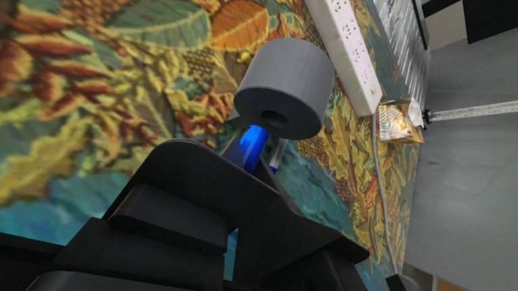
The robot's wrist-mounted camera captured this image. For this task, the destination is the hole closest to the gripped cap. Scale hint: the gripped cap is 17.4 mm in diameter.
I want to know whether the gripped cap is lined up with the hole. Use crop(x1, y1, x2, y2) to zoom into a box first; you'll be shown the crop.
crop(220, 90, 320, 190)
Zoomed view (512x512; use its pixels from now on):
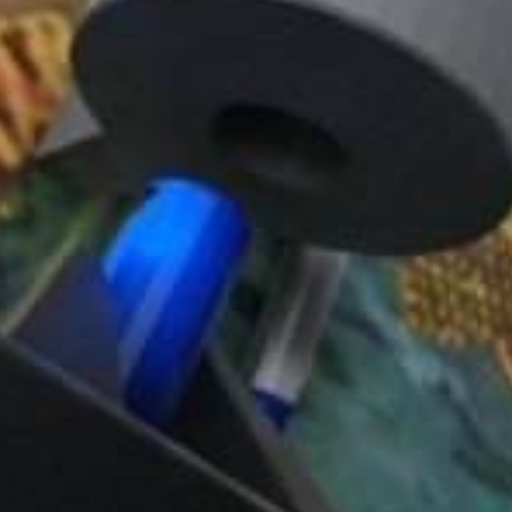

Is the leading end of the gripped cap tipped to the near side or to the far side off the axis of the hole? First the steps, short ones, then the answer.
If it were straight, the gripped cap would be seen about 69° from end-on
It's seen about 62° from end-on
Its back end leans 69 - 62 = 7° to the near side, so its leading end points to the far side
Answer: far side

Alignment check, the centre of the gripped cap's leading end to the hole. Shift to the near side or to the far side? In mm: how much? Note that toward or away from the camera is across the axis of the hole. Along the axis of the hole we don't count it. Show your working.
Leading end at (198,216), hole at (280,149)
Gap along the axis ≈ 13.0 mm
Pushed straight in, it lands at (229,140)
Its miss has a component of 10.1 px to the far side
Scale that way ≈ 3.16 px/mm
Offset = 10.1 / 3.16 = 3.2 mm
Answer: 3.2 mm to the near side
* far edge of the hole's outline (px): (265,179)
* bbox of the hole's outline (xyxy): [209, 103, 352, 190]
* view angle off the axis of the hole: 63°
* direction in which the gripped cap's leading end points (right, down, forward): [0.40, -0.82, 0.41]
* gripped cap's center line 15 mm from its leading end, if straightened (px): (159,310)
